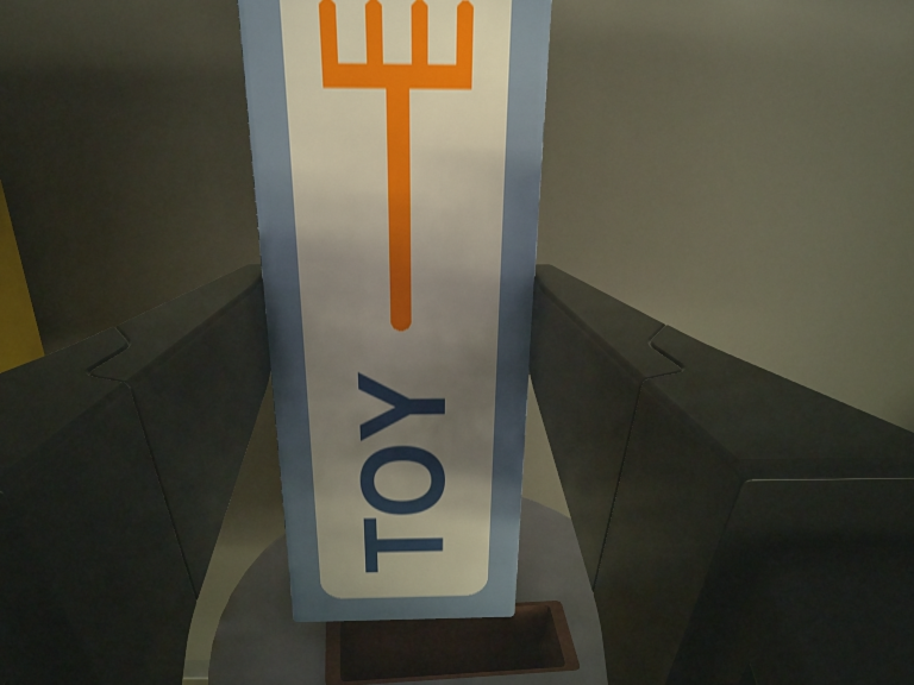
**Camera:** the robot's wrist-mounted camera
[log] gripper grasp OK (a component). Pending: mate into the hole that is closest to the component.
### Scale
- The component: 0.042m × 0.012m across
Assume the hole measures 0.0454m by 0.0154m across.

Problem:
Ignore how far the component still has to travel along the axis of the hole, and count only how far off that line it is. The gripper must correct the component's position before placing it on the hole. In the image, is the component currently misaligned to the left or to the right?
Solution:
To the left

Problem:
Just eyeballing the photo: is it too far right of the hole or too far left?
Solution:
It's too far left.

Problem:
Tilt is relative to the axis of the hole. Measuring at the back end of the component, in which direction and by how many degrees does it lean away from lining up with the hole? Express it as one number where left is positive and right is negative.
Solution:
+4°

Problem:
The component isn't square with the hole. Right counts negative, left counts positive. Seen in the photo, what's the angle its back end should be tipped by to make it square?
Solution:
-4°

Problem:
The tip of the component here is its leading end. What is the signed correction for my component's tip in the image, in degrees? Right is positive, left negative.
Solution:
-4°

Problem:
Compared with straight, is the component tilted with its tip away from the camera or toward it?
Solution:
It's tilted with its tip toward the camera.

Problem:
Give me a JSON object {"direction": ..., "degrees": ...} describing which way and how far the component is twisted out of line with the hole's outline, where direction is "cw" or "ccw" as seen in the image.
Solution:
{"direction": "cw", "degrees": 5}

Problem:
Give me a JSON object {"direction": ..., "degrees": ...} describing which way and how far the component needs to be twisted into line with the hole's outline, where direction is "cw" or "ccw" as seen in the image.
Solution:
{"direction": "ccw", "degrees": 5}

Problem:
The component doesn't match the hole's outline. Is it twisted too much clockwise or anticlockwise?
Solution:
clockwise

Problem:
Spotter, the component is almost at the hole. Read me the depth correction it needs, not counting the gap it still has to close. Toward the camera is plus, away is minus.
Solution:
-1 mm

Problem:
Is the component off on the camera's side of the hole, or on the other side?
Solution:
the camera's side

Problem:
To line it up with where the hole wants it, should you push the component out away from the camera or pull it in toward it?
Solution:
Push out
